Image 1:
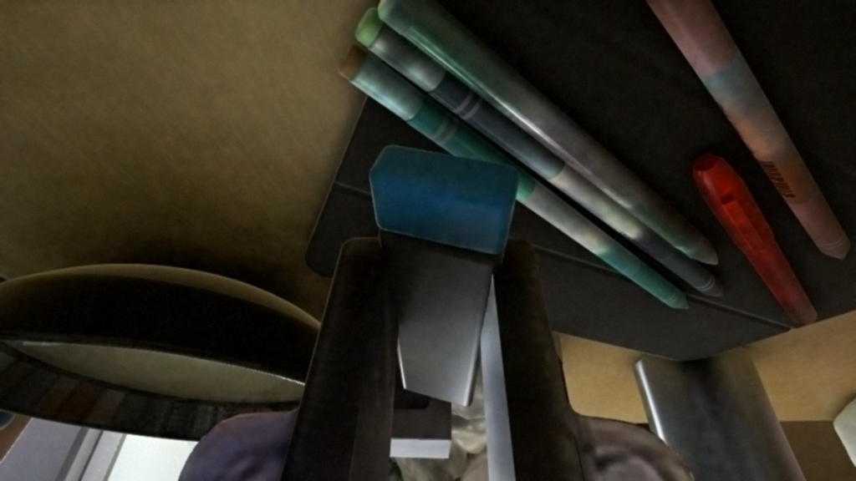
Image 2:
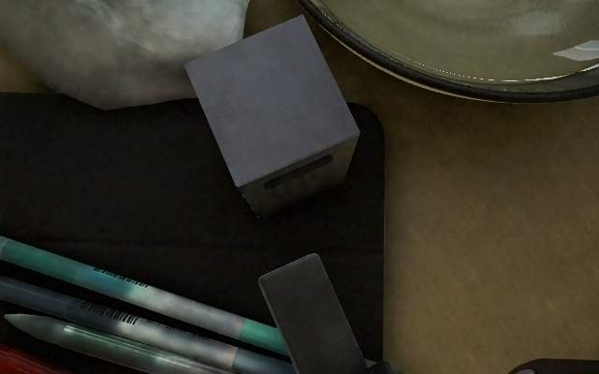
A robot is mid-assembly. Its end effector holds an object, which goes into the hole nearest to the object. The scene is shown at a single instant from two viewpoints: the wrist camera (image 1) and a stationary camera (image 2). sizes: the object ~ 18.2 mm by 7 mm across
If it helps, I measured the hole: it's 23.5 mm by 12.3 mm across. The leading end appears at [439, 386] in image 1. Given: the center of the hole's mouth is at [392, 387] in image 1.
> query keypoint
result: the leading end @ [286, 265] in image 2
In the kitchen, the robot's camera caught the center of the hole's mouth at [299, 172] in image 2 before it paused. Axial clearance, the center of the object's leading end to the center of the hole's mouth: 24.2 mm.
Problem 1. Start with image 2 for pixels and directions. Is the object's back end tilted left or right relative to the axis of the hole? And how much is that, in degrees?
0°
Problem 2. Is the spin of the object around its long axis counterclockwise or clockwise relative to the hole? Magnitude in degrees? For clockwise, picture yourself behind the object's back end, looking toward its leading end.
15° clockwise
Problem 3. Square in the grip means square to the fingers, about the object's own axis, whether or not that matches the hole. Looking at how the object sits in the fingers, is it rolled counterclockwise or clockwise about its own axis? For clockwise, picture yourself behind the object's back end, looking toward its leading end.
Clockwise
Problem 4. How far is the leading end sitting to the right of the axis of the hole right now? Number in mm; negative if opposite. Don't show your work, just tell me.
-14
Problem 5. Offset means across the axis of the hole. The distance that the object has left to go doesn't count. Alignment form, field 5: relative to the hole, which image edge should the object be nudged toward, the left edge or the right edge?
Right edge
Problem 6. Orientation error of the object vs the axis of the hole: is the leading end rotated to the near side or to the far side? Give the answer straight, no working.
Near side
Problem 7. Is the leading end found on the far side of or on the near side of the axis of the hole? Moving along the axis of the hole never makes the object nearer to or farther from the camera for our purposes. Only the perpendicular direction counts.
Near side
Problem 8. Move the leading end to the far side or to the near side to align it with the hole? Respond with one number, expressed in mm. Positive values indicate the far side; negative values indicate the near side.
6
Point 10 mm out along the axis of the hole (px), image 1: [389, 378]
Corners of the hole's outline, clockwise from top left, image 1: [358, 367], [430, 369], [429, 409], [353, 407]
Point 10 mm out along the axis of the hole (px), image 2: [312, 201]
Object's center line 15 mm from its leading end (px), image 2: [308, 314]
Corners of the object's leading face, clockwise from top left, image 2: [255, 278], [311, 253], [318, 251], [259, 277]
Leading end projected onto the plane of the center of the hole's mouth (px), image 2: [253, 187]
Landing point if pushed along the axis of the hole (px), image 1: [438, 408]
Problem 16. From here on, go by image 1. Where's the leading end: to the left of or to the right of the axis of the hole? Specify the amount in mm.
14 mm right
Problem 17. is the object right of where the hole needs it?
yes
